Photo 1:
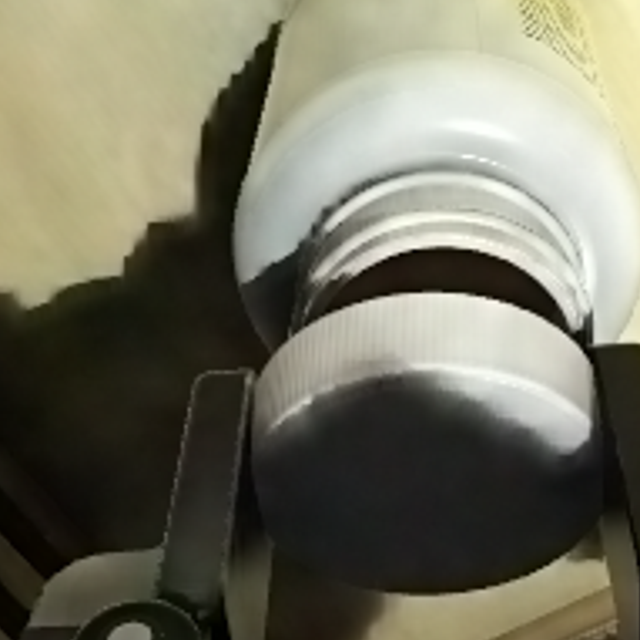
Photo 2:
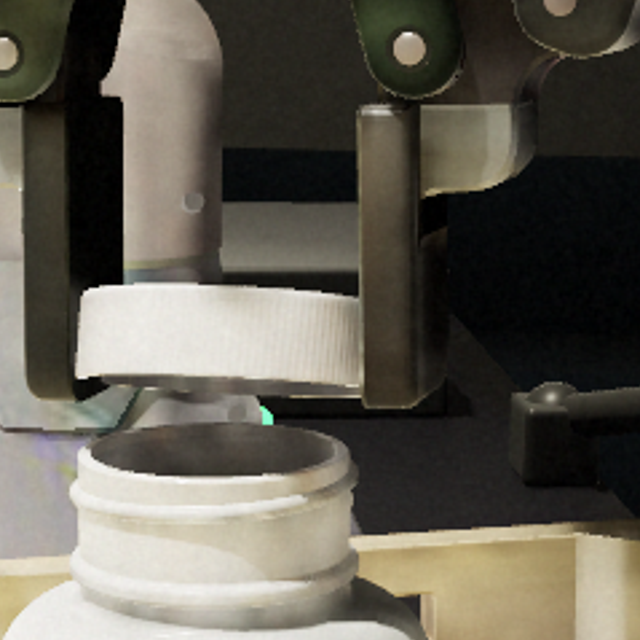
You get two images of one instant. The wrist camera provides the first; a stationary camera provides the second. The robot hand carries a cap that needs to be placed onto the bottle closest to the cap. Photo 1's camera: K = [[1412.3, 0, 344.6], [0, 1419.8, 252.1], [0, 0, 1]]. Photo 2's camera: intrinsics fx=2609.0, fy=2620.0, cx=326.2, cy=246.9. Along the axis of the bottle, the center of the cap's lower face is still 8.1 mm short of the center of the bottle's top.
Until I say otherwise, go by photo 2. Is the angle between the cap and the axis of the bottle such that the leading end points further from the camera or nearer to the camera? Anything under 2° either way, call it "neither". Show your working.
If it were straight, the cap would be seen about 79° from end-on
It's seen about 93° from end-on
Its tail end leans 93 - 79 = 14° further from the camera, so its leading end points nearer to the camera
Answer: nearer
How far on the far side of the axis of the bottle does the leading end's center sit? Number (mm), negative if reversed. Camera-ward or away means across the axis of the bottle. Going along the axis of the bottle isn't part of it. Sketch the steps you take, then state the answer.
Photo 2: leading end at (233, 386), bottle at (213, 449)
Photo 1: leading end at (426, 416), bottle at (442, 364)
Let g be the gap along the axis, d the offset away from photo 2's camera, and s the offset to the right in photo 2
s ≈ 2.5 mm
In photo 2 it looks 8.1 mm out along the axis: 0.98 g + 0.22 d = 8.1
In photo 1 it looks 6.0 mm out along the axis: 0.54 g + 0.79 d + 0.28 s = 6.0
Solving: g = 8.0 mm, d = 1.3 mm
Answer: 1.3
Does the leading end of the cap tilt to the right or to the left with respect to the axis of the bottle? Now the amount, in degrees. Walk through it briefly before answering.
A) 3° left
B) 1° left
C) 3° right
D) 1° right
Leading end at (233, 386)
10 mm back along its center line: (237, 308)
If it were straight, that would be at (232, 309)
The difference has a component of 4.7 px to the right
At about 7.75 px/mm, that's 4.7 / 7.75 = 0.6 mm
Its tail end leans asin(0.6 / 10) = 3° that way, so its leading end points to the left
Answer: A
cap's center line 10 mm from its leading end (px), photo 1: (429, 486)
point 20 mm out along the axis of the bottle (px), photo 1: (445, 465)
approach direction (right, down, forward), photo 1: [0.04, -0.47, 0.88]
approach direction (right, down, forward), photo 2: [0.00, 0.99, 0.14]
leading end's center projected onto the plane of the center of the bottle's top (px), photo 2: (233, 447)
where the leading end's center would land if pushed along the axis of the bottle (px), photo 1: (425, 378)
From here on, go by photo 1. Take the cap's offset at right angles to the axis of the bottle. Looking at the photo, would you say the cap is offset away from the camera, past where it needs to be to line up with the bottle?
Yes
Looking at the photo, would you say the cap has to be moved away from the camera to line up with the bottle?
No
